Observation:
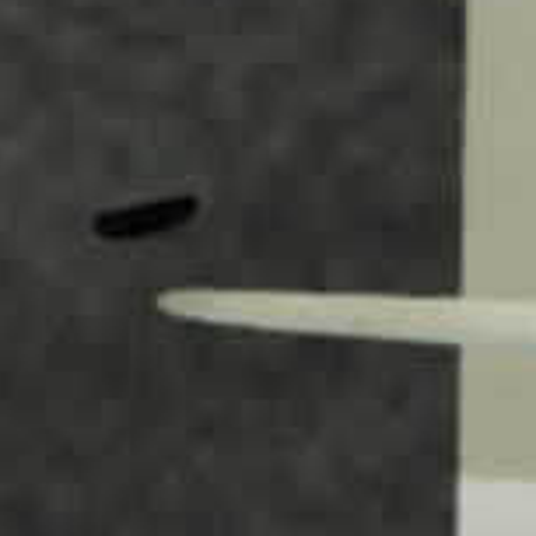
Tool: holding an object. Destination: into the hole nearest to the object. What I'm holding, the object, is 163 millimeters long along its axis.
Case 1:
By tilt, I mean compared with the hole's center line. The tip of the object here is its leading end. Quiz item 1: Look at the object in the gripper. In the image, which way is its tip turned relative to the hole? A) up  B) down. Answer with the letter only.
B
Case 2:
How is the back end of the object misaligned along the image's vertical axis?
Tilted up
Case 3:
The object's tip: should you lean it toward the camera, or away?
away
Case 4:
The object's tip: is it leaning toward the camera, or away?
toward
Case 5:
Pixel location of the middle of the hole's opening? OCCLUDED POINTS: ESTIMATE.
(145, 220)
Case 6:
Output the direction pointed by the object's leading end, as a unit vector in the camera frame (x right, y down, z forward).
[-0.84, -0.11, 0.53]
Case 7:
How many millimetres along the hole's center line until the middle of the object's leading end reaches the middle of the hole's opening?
3 mm
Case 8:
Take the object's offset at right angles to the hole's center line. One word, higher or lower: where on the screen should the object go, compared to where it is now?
higher
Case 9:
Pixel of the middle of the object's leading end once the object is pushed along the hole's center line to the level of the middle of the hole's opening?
(130, 291)
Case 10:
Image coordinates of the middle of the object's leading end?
(158, 298)
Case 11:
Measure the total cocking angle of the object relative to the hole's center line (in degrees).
11
